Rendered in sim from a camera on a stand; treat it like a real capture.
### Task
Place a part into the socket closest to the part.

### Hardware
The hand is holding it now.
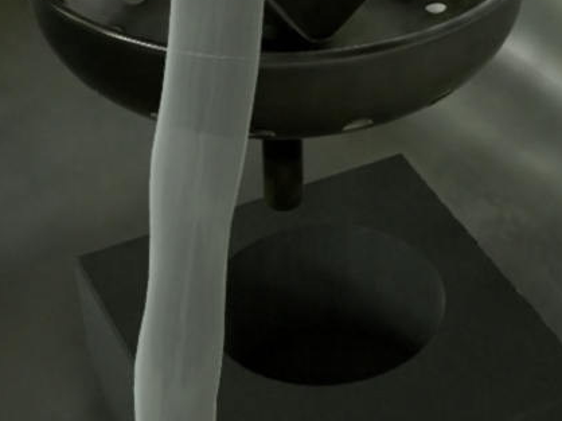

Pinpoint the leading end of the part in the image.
(283, 203)

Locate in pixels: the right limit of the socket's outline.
(444, 292)

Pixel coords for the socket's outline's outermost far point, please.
(319, 224)

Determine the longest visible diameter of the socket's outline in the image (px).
240

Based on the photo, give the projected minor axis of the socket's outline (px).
160

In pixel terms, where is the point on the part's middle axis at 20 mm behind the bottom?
(281, 102)

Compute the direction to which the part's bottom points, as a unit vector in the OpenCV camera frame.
[-0.02, 0.81, 0.58]

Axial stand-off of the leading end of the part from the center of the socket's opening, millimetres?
18 mm

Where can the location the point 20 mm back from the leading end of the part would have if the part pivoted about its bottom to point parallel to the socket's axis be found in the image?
(276, 106)

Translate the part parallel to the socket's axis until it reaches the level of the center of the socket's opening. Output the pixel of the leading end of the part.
(289, 284)

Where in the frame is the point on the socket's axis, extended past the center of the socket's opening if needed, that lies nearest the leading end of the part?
(320, 218)

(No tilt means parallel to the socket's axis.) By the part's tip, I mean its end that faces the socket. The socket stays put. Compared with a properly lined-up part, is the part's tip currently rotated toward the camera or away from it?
The tip is rotated 3° toward the camera.

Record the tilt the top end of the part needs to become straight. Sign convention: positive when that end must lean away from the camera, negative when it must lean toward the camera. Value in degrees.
-3°

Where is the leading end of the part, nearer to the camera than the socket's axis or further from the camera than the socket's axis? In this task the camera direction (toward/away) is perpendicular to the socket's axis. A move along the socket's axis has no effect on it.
Further

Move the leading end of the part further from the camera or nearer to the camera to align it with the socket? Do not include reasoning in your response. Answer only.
Nearer
